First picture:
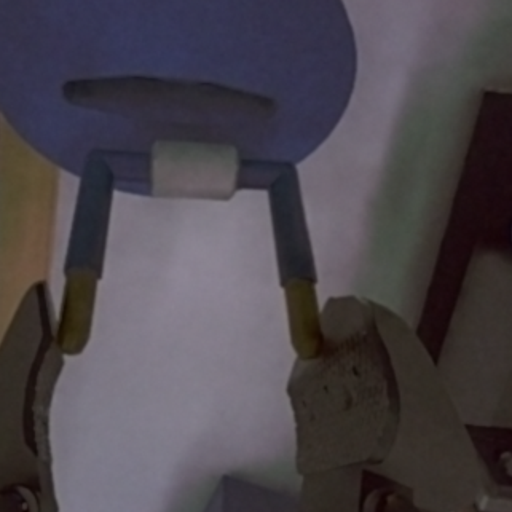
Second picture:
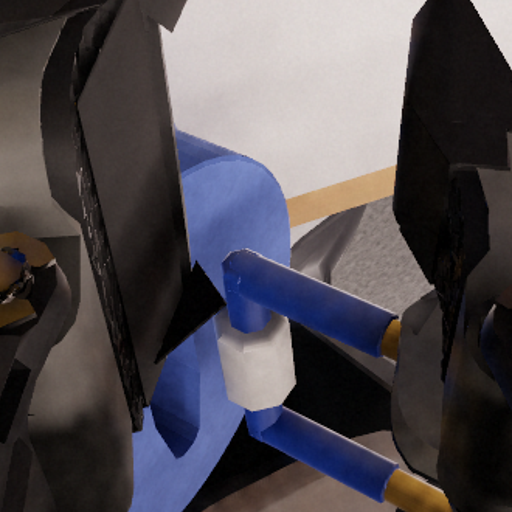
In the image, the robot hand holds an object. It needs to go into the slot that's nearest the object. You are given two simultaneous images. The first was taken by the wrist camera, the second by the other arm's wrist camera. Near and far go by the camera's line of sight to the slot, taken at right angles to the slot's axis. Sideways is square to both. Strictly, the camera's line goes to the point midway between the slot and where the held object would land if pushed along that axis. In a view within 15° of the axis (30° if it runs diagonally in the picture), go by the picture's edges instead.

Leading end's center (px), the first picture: (193, 148)
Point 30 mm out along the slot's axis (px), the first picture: (167, 173)
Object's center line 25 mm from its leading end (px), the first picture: (193, 211)
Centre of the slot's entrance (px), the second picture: (172, 372)
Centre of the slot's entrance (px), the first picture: (171, 101)
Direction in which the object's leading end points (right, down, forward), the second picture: [-0.83, -0.29, 0.47]
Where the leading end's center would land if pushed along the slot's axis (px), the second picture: (193, 321)
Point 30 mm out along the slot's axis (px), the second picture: (268, 422)
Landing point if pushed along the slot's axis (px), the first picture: (193, 126)
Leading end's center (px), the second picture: (225, 337)
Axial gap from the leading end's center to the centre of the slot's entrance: 10 mm
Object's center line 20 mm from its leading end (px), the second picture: (291, 369)
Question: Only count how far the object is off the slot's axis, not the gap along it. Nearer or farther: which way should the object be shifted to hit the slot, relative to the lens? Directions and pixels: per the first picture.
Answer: Nearer
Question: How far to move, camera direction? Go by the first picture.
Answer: 12 mm toward the camera.
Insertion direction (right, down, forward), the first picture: [0.00, -0.79, 0.61]
